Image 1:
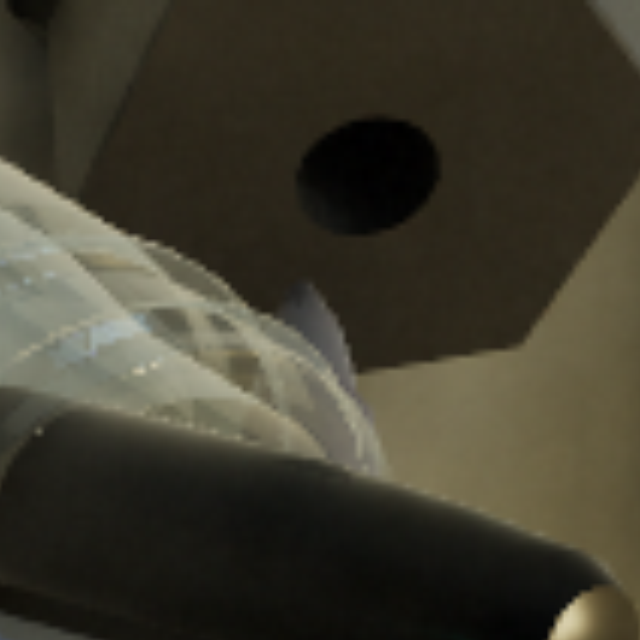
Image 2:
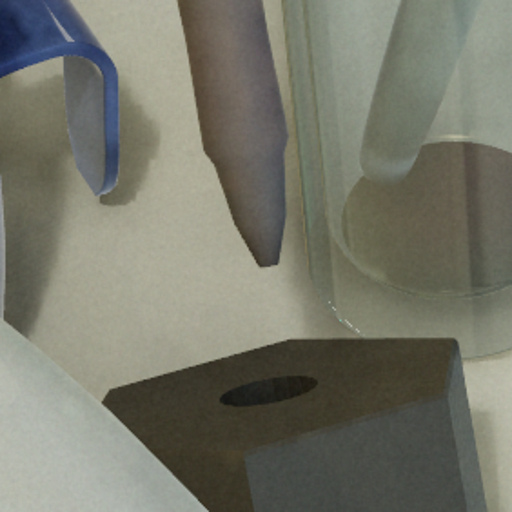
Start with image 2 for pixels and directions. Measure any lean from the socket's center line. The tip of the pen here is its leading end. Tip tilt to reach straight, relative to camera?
4° away from the camera.
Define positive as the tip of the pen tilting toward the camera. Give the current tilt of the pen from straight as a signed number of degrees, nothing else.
4
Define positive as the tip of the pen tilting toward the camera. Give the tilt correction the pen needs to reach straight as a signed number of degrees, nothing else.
-4
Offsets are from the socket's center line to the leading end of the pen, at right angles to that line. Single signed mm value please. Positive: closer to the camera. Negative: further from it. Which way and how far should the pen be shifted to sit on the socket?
6.8
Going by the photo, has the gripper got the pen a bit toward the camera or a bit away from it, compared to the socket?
A bit away from the camera, 6.8 mm.
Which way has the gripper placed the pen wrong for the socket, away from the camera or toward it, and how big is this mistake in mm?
Away from the camera, 6.8 mm.
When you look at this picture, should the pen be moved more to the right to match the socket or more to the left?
left
